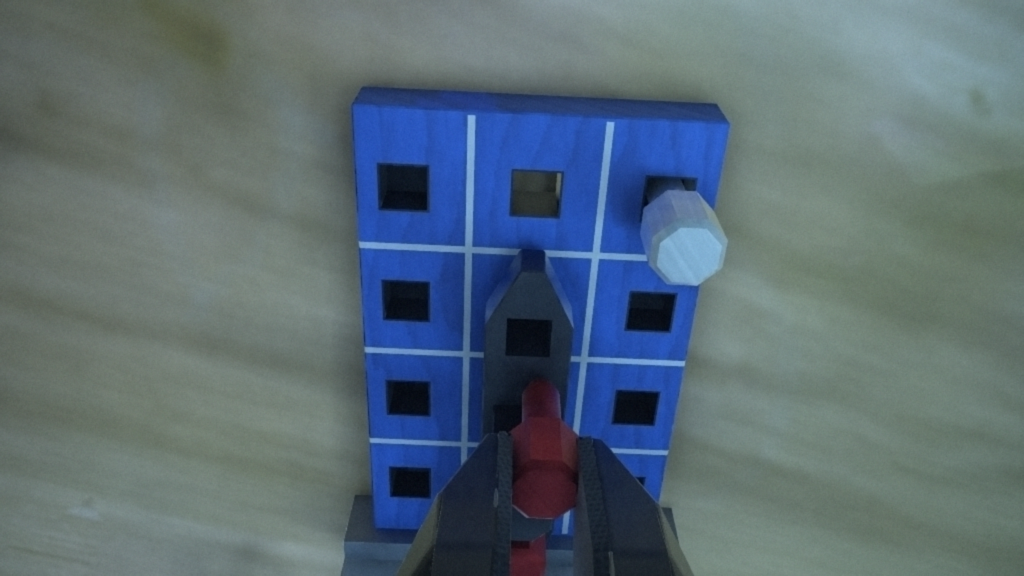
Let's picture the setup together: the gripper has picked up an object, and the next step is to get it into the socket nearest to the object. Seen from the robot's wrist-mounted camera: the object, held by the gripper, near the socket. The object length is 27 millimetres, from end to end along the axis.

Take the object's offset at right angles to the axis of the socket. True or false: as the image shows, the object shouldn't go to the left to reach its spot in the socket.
False
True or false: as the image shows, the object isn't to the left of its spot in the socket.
True
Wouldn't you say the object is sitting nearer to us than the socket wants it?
No
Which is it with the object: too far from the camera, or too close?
Too far from the camera, 9.3 mm.
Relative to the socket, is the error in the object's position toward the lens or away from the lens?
Away from the lens
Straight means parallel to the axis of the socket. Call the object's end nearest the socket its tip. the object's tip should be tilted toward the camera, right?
yes
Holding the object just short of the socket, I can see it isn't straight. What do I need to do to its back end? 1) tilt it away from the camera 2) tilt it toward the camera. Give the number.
1
